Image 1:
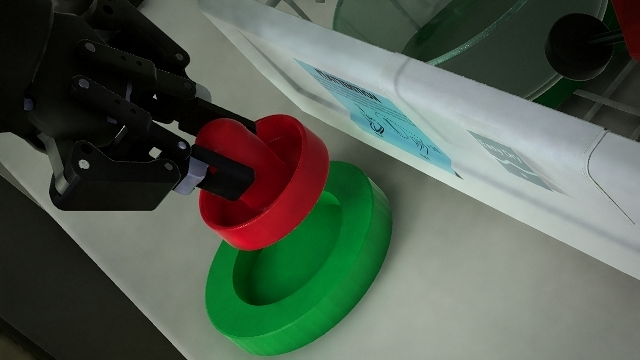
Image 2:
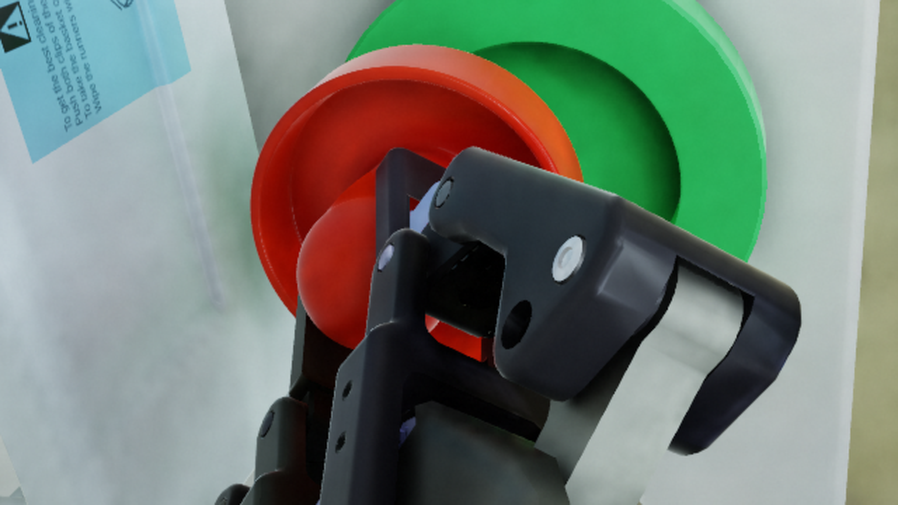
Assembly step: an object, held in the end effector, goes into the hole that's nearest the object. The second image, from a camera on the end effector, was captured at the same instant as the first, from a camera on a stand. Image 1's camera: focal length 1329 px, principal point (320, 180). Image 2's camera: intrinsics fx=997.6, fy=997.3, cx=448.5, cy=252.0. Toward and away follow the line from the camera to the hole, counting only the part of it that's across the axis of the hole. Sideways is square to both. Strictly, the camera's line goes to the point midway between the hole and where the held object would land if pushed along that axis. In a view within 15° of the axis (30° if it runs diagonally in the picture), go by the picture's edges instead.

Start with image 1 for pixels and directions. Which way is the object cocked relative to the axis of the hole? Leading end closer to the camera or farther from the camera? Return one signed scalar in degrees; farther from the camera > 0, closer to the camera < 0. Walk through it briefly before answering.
If it were straight, the object would be seen about 58° from end-on
It's seen about 55° from end-on
Its back end leans 58 - 55 = 3° closer to the camera, so its leading end points farther from the camera
Final answer: +3

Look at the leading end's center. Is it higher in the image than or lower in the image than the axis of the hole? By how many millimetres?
higher, 18.1 mm

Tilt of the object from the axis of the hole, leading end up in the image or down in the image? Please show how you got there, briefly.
Leading end at (275, 191)
50 mm back along its center line: (214, 140)
If it were straight, that would be at (215, 135)
The difference has a component of 3.7 px down in the image
At about 1.94 px/mm, that's 3.7 / 1.94 = 1.9 mm
Its back end leans asin(1.9 / 50) = 2° that way, so its leading end points up in the image
Final answer: up

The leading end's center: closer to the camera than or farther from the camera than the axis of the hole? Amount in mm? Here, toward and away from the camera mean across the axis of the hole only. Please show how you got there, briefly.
Image 1: leading end at (275, 191), hole at (286, 246)
Image 2: leading end at (428, 201), hole at (532, 184)
Let g be the gap along the axis, d the offset away from image 1's camera, and s the offset downward in image 1
s ≈ -18.1 mm
In image 1 it looks 24.1 mm out along the axis: 0.83 g + 0.56 d + 0.01 s = 24.1
In image 2 it looks 14.3 mm out along the axis: 0.42 g + 0.82 d - 0.39 s = 14.3
Solving: g = 35.6 mm, d = -9.4 mm
Final answer: closer, 9.4 mm

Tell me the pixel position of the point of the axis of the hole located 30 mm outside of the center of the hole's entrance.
(252, 215)

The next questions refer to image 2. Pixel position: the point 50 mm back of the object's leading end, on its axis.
(364, 289)

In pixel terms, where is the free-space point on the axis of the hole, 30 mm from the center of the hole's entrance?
(508, 231)

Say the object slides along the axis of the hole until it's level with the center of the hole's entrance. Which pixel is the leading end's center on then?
(465, 149)

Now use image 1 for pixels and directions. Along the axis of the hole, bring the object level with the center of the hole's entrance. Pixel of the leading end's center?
(315, 228)
